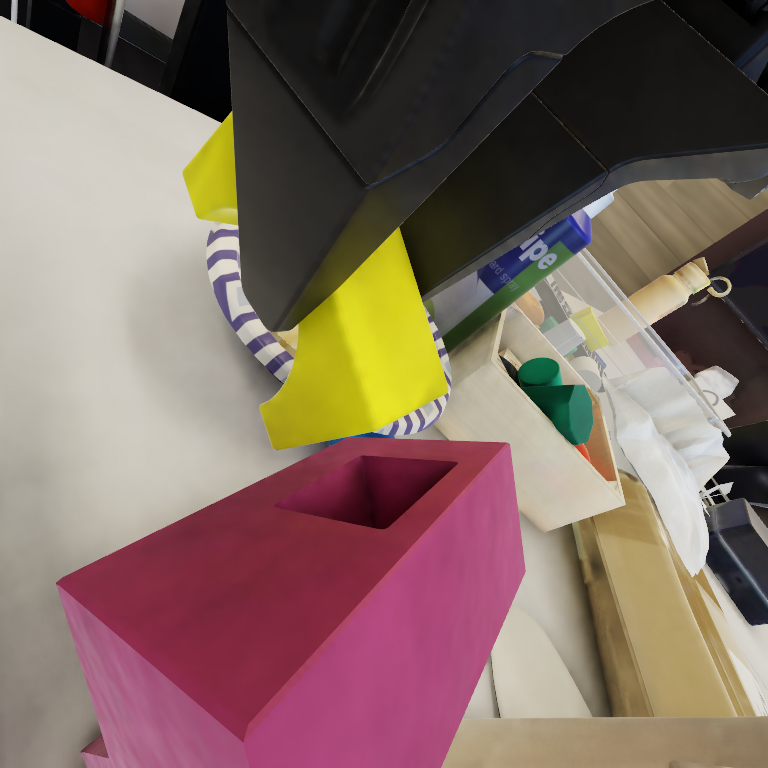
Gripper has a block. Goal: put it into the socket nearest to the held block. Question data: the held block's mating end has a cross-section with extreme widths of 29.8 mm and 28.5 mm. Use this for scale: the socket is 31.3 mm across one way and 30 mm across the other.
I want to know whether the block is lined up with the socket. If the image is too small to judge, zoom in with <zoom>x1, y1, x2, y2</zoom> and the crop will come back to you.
<zoom>120, 220, 560, 660</zoom>
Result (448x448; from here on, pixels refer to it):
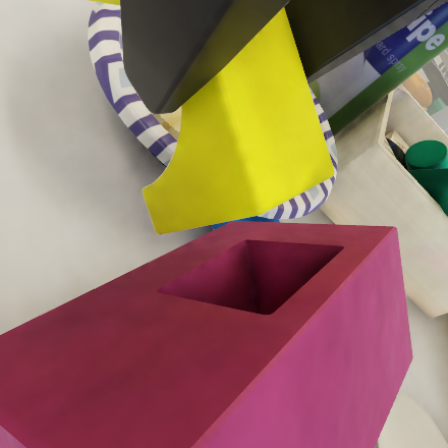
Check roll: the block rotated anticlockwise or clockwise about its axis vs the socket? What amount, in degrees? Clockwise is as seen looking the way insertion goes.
1° anticlockwise
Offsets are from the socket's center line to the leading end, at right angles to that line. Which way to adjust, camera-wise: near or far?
Far.
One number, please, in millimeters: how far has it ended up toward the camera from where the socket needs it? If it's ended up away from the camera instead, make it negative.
+1.2 mm
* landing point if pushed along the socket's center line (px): (261, 268)
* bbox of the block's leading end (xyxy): [154, 175, 337, 237]
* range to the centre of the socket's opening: 8.7 cm
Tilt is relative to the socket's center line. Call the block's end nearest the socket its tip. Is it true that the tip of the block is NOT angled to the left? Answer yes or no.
yes
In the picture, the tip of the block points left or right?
right
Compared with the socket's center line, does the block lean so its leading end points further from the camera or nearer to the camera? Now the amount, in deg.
6° nearer
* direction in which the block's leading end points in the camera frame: [0.30, 0.95, 0.03]
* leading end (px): (250, 204)
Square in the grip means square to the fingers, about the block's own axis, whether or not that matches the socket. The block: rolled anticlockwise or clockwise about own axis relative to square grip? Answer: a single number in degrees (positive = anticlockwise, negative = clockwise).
1
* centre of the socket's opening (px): (254, 268)
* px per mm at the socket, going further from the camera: 1.7
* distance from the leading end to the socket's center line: 1.9 mm
